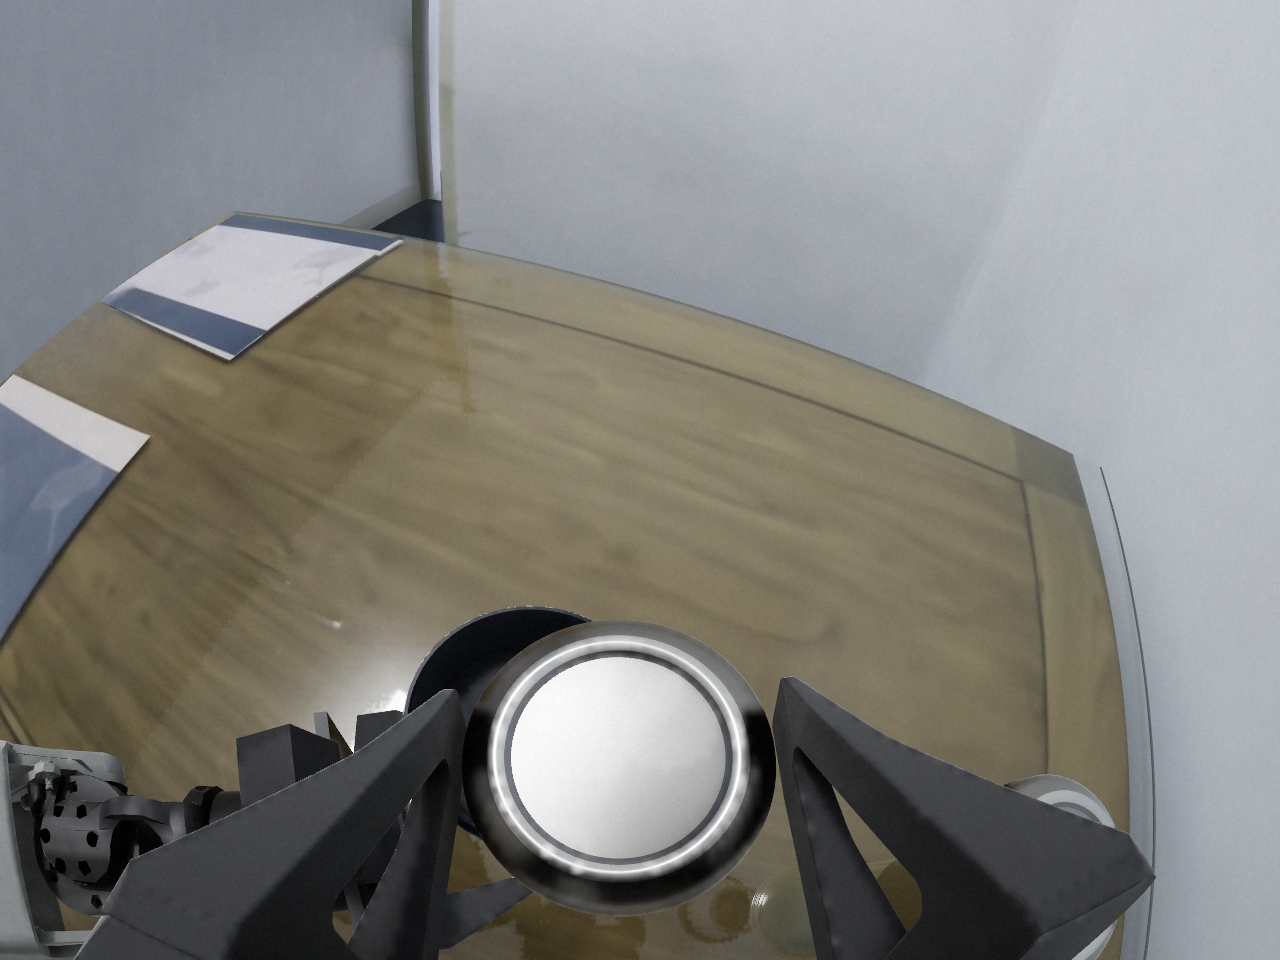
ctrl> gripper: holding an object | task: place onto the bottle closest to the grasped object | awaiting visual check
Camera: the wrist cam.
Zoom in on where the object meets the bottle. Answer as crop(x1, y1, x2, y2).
crop(160, 280, 840, 960)
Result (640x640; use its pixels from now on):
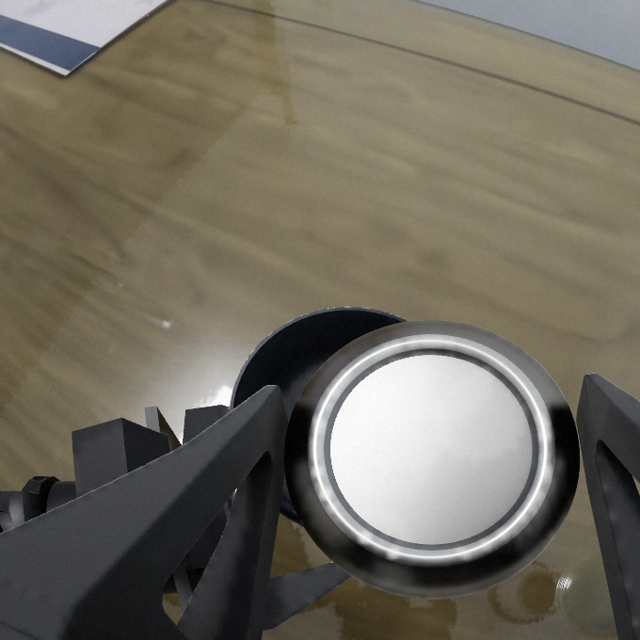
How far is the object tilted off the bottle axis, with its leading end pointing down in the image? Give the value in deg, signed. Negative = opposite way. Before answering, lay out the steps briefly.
Leading end at (431, 457)
10 mm back along its center line: (431, 448)
If it were straight, that would be at (435, 447)
The difference has a component of 1.4 px down in the image
At about 4.62 px/mm, that's 1.4 / 4.62 = 0.3 mm
Its top leans asin(0.3 / 10) = 2° that way, so its leading end points up in the image
Answer: -2
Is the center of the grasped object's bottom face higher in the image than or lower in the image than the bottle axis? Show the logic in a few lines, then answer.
Leading end at (431, 457), bottle at (348, 412)
Gap along the axis ≈ 5.8 mm
Pushed straight on, it lands at (429, 462)
Its miss has a component of 45.3 px down in the image
Scale that way ≈ 4.02 px/mm
Offset = 45.3 / 4.02 = 11.3 mm
Answer: lower
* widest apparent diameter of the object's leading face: 287 px
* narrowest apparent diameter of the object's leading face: 268 px
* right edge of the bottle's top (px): (474, 419)
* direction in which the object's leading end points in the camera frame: [-0.02, 0.65, 0.76]
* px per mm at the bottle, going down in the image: 3.9
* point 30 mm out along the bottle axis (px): (339, 364)
